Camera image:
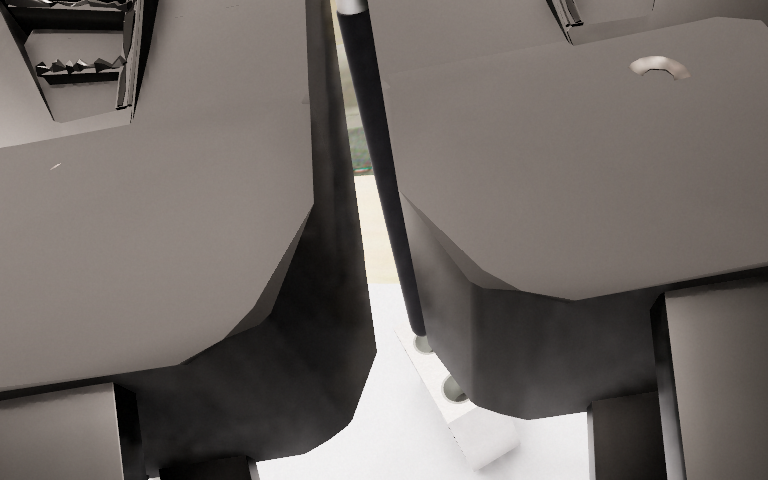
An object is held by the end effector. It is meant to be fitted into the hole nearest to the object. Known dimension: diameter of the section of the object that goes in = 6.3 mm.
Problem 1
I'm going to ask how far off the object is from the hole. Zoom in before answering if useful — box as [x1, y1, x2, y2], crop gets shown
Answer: [320, 260, 510, 450]
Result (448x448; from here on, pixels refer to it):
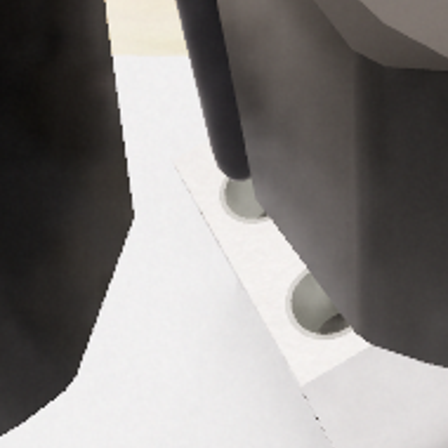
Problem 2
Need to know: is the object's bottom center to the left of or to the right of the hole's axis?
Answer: left
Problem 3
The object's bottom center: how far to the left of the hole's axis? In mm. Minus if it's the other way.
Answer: 3
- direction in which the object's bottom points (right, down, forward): [0.16, 0.69, 0.70]
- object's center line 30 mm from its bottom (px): [209, 15]
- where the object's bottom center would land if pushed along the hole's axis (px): [295, 281]
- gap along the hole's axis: 27 mm
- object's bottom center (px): [241, 172]
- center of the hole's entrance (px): [327, 299]
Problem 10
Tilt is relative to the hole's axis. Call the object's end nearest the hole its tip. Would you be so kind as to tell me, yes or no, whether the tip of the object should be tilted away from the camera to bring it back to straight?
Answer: No
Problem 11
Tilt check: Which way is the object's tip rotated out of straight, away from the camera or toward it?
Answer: The tip is rotated 3° away from the camera.
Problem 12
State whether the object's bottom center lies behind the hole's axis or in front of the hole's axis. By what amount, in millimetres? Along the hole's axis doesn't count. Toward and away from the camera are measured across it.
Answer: behind, 5 mm
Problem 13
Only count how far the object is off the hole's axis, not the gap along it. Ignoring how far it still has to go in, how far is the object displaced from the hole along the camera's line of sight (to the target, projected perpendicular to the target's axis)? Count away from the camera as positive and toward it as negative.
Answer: +5 mm
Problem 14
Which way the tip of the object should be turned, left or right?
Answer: It should be turned to the right.
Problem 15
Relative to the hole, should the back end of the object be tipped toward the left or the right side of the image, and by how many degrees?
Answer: Toward the left side, 9 degrees
